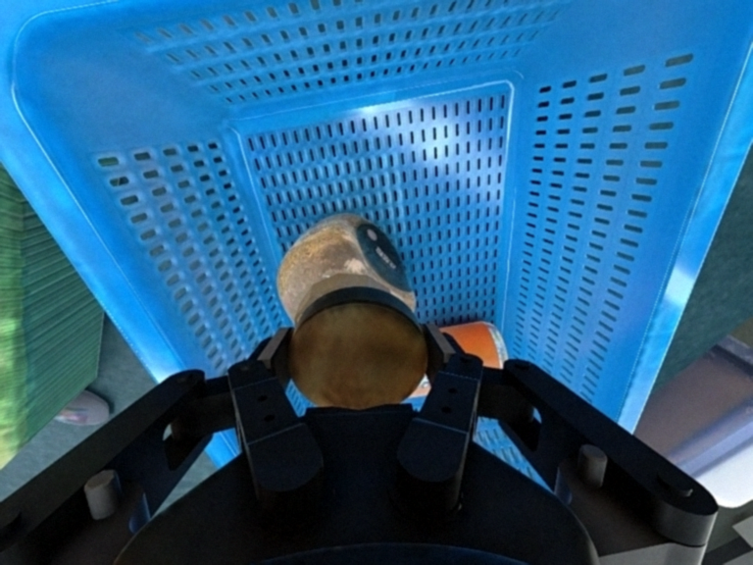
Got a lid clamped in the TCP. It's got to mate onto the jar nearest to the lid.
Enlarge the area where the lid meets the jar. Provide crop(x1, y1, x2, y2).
crop(240, 180, 440, 380)
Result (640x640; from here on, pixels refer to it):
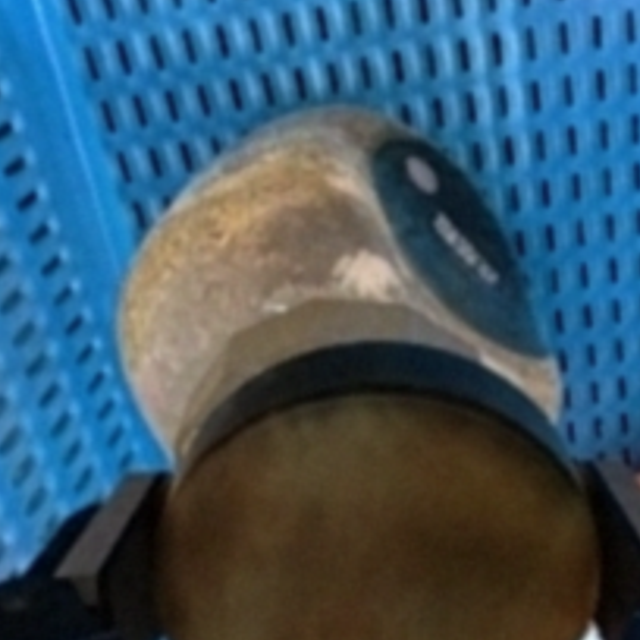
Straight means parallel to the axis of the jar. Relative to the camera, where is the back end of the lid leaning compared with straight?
Toward the camera
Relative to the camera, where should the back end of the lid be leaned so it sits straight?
Away from the camera
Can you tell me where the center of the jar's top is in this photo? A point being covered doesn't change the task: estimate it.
(347,490)
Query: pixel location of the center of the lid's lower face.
(378,522)
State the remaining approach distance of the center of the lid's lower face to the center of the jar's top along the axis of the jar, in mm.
8 mm
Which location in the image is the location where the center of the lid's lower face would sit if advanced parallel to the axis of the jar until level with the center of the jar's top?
(378,493)
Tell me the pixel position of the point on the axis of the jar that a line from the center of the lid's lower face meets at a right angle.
(347,519)
